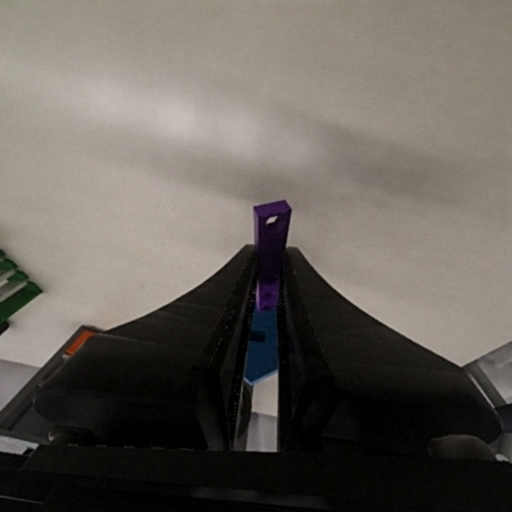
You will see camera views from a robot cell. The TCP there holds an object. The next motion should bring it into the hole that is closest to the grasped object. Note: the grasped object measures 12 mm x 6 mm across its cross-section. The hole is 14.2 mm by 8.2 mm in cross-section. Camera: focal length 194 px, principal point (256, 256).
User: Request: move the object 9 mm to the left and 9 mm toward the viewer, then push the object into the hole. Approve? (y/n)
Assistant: No. Roll the object 24° clockwise, as seen from its back end. Then make that move, and slide it straight in.
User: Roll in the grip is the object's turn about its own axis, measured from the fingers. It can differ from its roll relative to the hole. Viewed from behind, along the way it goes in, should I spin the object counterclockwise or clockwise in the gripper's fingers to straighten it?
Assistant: clockwise
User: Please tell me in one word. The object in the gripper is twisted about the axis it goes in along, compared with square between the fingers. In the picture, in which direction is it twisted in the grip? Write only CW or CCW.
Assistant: CCW
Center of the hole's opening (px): (255, 335)
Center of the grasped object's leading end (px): (266, 307)
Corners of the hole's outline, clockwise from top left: (247, 329), (265, 331), (264, 342), (246, 340)
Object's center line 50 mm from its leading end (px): (268, 266)
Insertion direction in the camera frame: [0.03, 0.63, 0.78]
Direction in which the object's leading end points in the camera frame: [0.02, 0.60, 0.80]
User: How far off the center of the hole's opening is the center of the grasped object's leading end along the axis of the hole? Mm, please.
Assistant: Unclear from this far: probably 22 to 39 mm. A closer look would help.
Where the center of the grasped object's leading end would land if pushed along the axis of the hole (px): (265, 324)
